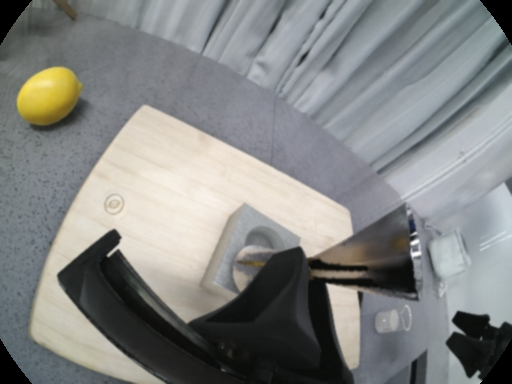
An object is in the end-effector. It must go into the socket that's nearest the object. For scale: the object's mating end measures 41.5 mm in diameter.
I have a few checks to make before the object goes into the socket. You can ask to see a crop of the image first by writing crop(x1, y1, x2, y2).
crop(150, 60, 450, 360)
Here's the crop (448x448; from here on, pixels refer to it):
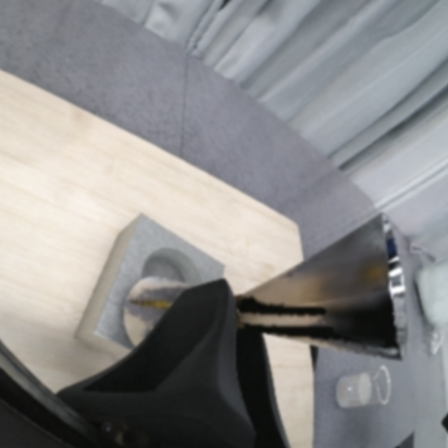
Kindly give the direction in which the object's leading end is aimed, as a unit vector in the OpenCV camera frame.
[-0.65, 0.30, 0.70]
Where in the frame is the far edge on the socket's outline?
(199, 272)
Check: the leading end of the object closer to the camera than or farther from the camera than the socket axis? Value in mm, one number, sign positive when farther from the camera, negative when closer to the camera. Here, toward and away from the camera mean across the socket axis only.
-23.6
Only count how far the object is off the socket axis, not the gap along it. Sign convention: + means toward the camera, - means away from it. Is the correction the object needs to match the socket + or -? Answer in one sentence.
The correction is -.
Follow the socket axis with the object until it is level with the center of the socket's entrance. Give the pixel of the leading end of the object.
(151, 317)
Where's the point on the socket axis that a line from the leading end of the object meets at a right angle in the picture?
(180, 279)
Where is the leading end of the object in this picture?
(157, 315)
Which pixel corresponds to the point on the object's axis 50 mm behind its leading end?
(237, 311)
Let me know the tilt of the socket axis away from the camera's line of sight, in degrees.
38 degrees
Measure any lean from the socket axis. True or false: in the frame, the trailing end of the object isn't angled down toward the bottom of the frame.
False
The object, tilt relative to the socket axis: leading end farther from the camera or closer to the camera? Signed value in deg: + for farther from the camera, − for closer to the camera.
-5
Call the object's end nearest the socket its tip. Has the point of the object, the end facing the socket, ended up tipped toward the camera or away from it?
Toward the camera
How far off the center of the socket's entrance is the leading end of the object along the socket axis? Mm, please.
6.1 mm
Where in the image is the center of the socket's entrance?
(174, 282)
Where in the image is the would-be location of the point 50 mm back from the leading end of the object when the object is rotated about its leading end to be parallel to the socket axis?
(223, 292)
